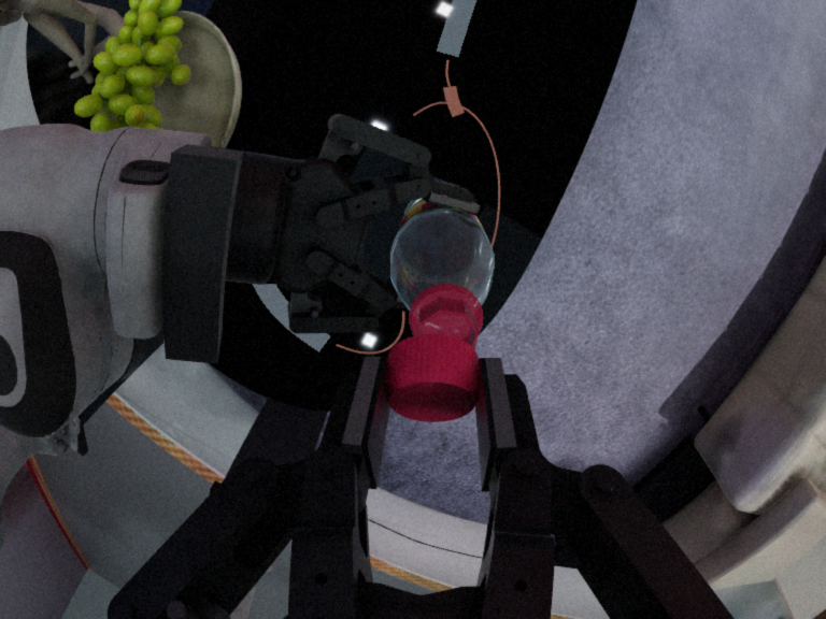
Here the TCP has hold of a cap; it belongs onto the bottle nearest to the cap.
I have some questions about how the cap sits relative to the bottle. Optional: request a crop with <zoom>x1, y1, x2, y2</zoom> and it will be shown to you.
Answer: <zoom>350, 250, 530, 430</zoom>
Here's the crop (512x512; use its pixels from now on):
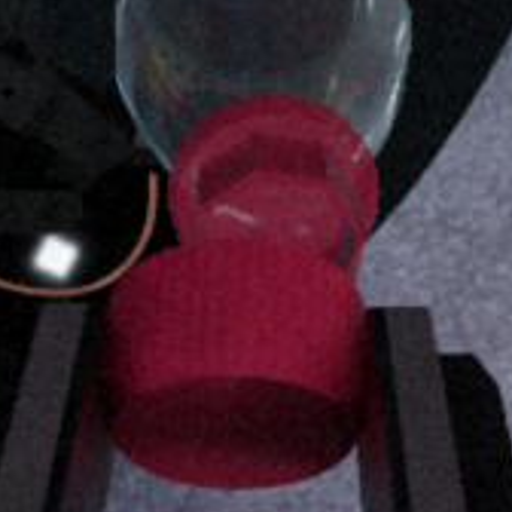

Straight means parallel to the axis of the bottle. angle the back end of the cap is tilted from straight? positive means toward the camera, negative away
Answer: -22°

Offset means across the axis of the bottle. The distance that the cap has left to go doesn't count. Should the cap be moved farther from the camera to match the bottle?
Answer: Yes

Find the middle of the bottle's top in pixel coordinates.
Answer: (276, 251)

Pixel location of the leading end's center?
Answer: (236, 317)

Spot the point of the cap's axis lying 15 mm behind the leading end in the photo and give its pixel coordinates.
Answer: (234, 430)

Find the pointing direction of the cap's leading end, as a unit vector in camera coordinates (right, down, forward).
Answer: [0.05, -0.75, 0.66]

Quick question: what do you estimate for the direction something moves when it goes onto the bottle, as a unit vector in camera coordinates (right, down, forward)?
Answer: [0.05, -0.44, 0.90]

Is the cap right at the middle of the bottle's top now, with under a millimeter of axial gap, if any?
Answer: no

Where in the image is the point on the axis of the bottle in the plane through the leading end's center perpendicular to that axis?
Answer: (280, 341)

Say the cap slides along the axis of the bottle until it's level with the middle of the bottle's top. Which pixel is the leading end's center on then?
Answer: (238, 229)
